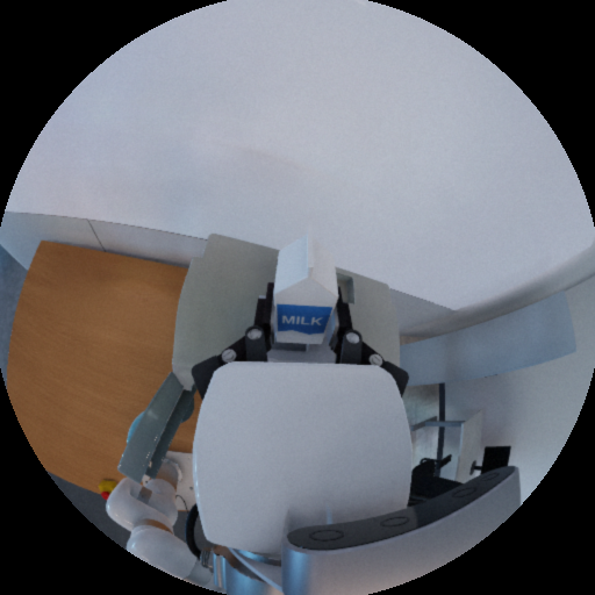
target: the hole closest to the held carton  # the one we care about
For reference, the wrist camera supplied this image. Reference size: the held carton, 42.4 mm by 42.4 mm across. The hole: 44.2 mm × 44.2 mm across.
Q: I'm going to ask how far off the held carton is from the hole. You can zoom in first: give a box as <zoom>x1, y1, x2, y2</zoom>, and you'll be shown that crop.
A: <zoom>210, 180, 380, 350</zoom>
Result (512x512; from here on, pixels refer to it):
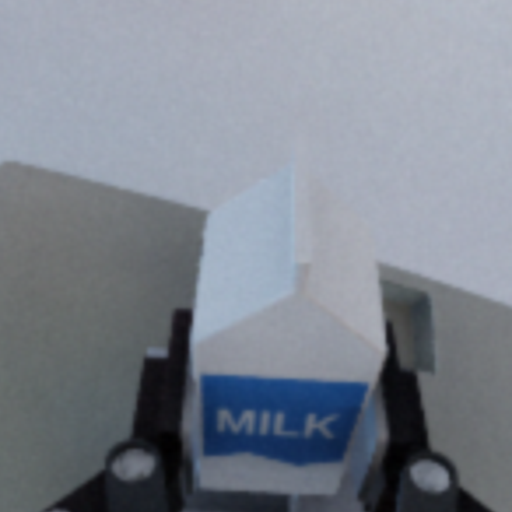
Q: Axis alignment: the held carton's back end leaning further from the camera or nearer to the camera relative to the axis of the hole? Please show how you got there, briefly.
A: If it were straight, the held carton would be seen about 25° from end-on
It's seen about 30° from end-on
Its back end leans 30 - 25 = 5° further from the camera, so its leading end points nearer to the camera
So: further
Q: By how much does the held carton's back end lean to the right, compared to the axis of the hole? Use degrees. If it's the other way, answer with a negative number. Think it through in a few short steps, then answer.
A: Leading end at (269, 434)
50 mm back along its center line: (282, 337)
If it were straight, that would be at (281, 351)
The difference has a component of 0.1 px to the left
At about 3.91 px/mm, that's 0.1 / 3.91 = 0.0 mm
Its back end leans asin(0.0 / 50) = 0° that way
So: 0
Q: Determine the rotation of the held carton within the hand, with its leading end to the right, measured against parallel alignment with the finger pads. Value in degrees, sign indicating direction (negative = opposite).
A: 0
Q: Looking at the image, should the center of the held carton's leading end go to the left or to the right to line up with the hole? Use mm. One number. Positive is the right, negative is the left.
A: -11.6
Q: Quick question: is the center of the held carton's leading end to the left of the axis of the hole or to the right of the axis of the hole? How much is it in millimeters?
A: 11.6 mm right
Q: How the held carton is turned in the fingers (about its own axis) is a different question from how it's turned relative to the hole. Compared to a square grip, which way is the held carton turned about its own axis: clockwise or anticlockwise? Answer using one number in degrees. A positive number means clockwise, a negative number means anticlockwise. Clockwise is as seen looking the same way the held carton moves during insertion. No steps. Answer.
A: +1
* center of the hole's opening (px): (232, 452)
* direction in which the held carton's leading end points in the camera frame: [-0.06, 0.60, 0.80]
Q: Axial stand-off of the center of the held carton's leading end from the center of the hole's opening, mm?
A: Hard to tell from this far: roughly 0 to 22 mm. A closer look would help.
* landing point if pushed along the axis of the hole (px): (267, 450)
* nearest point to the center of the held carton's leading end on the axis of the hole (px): (233, 435)
